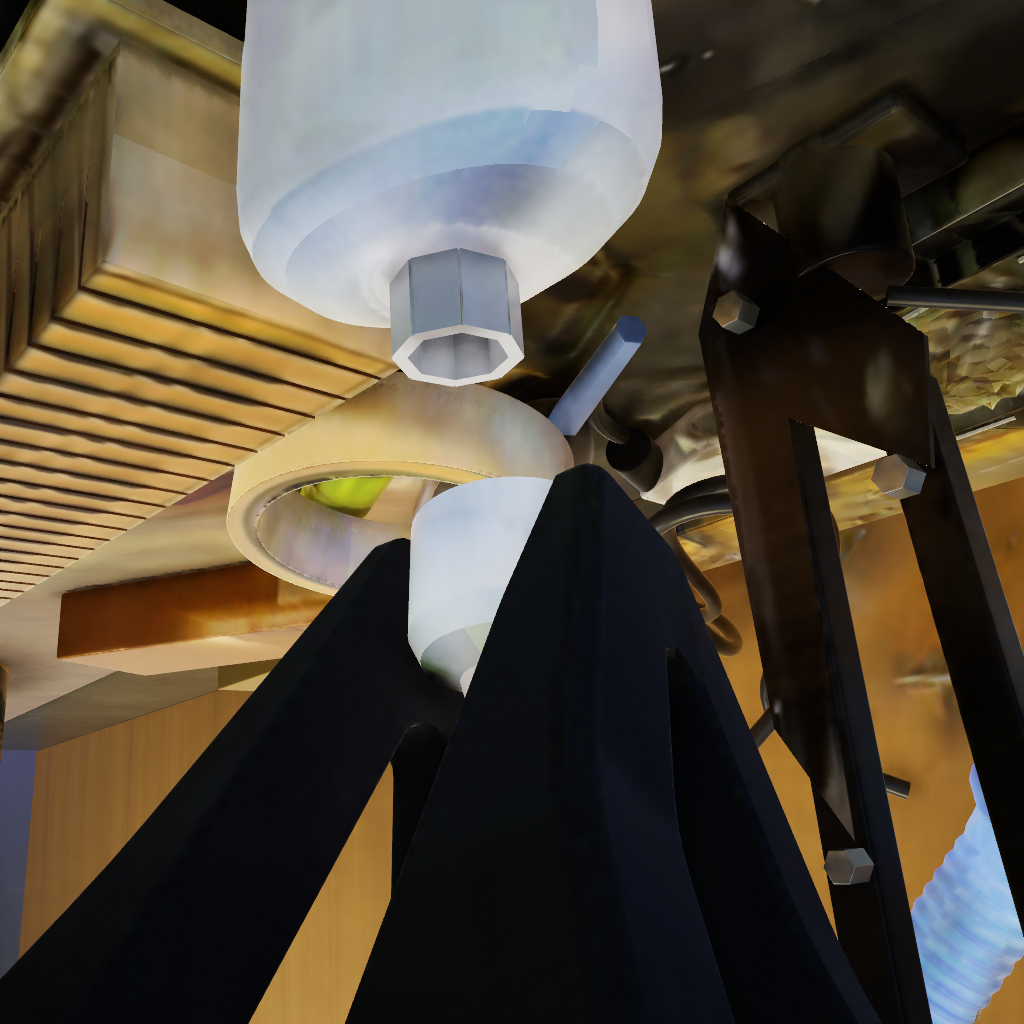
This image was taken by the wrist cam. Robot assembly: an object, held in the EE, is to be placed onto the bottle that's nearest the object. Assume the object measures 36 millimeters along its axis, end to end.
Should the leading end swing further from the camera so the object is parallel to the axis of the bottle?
no
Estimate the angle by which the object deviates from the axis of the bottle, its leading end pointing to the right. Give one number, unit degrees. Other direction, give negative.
2
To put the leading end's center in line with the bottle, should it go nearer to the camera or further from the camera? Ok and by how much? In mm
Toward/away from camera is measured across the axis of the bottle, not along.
5.3 mm further
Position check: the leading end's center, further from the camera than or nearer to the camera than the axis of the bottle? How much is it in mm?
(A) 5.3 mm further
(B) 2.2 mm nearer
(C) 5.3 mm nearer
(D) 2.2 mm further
C
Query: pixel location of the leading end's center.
(510, 533)
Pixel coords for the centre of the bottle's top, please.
(458, 357)
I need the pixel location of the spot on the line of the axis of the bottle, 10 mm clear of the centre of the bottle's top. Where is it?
(463, 457)
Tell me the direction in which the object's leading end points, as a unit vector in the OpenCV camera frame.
[-0.03, -0.84, 0.54]
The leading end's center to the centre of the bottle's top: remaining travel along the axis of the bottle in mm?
19.0 mm
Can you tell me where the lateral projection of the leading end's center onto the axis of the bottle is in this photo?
(467, 553)
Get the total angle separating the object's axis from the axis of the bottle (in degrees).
15
